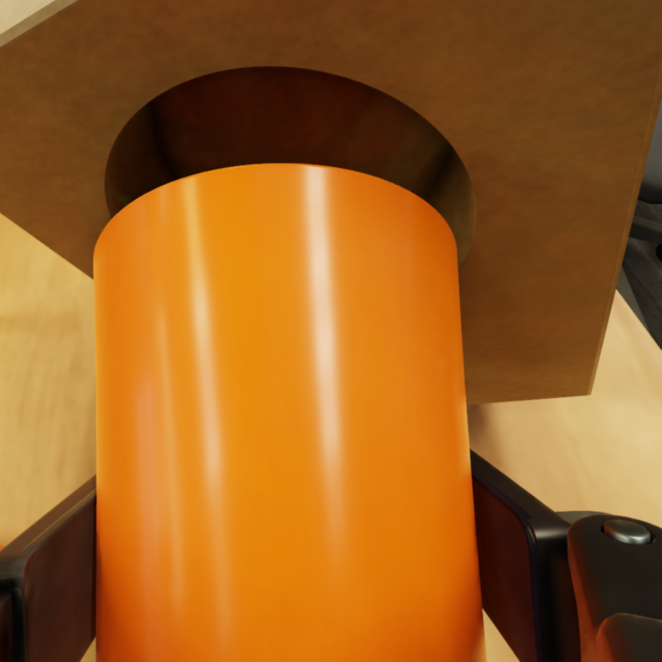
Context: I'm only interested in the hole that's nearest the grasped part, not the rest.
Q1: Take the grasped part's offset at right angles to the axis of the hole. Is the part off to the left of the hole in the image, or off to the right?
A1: It's off to the left.
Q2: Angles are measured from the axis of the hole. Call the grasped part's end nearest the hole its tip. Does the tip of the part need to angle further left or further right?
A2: Further right
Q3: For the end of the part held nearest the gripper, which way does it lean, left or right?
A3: right
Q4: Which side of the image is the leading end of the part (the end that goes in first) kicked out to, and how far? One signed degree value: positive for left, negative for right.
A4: 8°
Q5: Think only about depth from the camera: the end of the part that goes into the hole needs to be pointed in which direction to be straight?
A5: Away from the camera
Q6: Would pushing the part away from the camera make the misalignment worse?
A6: Yes
